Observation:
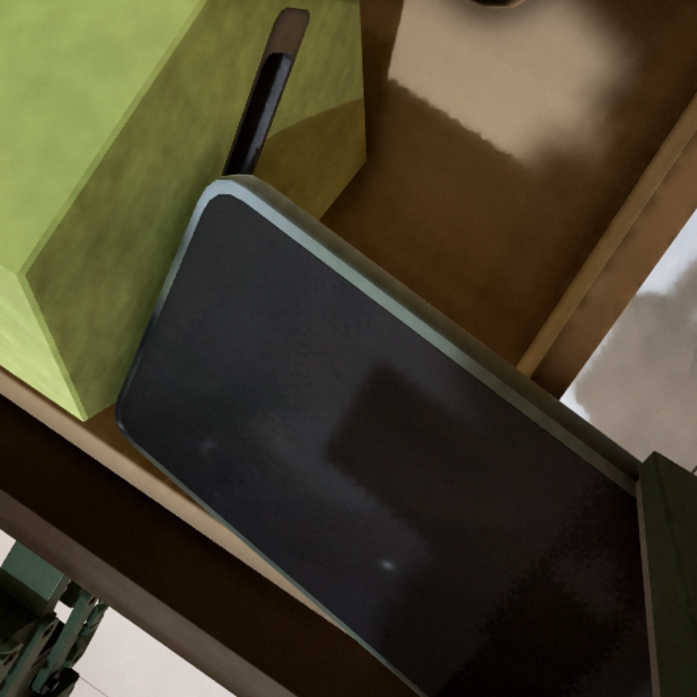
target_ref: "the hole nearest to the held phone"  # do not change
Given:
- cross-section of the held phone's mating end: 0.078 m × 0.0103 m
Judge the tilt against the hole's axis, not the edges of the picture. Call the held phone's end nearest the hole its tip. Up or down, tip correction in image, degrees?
Down 5.3°
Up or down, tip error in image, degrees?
Up 5.3°
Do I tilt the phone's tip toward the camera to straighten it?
Yes.
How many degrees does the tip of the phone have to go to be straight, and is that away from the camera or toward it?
3.1°, toward the camera
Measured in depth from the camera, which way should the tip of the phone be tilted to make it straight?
Toward the camera
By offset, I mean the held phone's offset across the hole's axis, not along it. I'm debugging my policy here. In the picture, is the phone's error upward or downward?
Downward
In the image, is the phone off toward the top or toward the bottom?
Bottom
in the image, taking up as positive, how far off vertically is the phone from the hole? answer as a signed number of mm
-27 mm
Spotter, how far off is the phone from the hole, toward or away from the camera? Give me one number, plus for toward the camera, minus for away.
+4 mm
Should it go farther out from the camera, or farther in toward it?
Farther out from the camera, 4 mm.
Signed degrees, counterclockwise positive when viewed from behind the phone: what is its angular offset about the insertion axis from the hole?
-1.8
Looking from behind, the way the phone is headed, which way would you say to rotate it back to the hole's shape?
Counterclockwise.
